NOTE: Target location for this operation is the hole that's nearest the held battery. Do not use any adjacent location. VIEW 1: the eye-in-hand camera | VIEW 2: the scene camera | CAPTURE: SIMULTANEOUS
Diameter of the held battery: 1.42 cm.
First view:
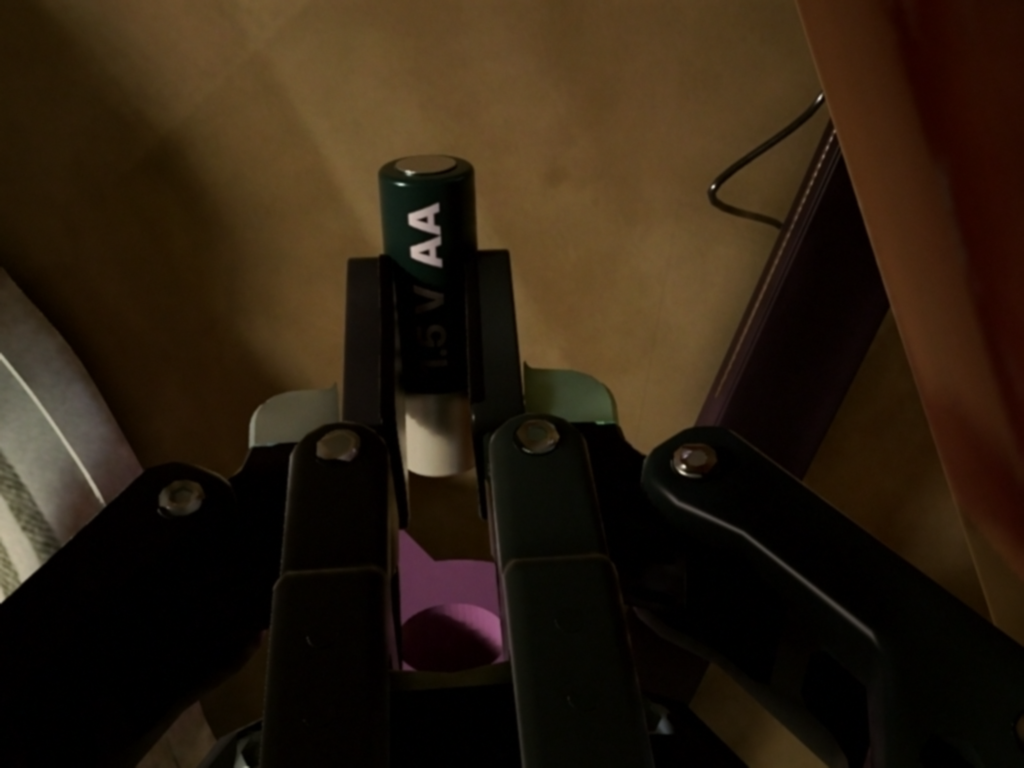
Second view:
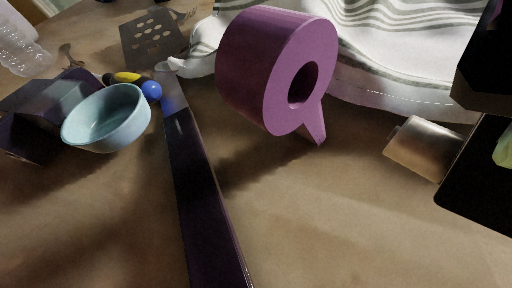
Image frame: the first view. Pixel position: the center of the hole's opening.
[451, 638]

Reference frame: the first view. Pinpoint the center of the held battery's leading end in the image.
[443, 463]

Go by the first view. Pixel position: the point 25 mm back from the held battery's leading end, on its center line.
[434, 323]

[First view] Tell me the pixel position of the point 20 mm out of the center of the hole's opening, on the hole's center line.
[446, 545]

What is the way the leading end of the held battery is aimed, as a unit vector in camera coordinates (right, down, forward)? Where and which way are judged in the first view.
[0.02, 0.89, 0.45]

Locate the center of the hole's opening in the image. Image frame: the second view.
[303, 86]

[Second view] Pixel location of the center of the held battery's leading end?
[391, 132]

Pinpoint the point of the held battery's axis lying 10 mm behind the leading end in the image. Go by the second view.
[427, 149]

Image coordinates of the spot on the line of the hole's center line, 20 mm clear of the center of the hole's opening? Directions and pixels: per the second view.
[349, 107]

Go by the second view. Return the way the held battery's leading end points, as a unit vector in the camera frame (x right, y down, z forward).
[-0.68, -0.54, 0.50]

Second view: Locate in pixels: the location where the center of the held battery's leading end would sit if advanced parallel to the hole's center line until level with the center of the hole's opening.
[302, 91]

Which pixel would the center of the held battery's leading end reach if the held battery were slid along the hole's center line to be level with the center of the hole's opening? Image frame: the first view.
[452, 630]

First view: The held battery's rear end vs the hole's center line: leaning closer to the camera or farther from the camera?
Farther

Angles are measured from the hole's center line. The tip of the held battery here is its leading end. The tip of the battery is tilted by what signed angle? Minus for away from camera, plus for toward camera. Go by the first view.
+2°

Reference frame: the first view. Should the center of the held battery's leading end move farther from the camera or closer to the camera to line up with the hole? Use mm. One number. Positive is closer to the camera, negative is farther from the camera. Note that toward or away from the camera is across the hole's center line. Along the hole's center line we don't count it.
2.1
